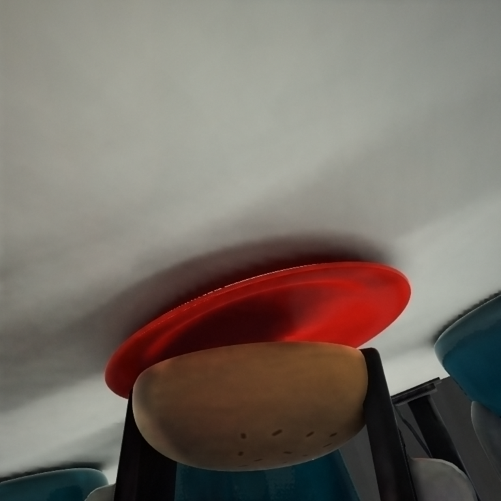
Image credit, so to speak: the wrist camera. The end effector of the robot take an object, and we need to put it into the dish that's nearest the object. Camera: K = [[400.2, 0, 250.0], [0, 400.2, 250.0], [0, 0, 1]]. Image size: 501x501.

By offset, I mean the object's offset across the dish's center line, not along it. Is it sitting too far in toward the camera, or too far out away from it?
Too far in toward the camera
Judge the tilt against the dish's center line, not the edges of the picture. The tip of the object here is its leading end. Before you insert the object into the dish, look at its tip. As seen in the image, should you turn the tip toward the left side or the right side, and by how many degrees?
The left side, 12 degrees
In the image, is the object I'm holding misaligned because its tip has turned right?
Yes
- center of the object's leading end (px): [254, 373]
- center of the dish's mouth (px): [261, 349]
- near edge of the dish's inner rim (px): [247, 295]
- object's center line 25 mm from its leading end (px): [262, 469]
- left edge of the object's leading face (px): [145, 385]
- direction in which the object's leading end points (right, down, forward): [-0.08, -0.85, 0.52]
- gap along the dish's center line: 9 mm
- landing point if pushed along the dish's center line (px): [246, 345]
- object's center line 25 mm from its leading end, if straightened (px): [281, 465]
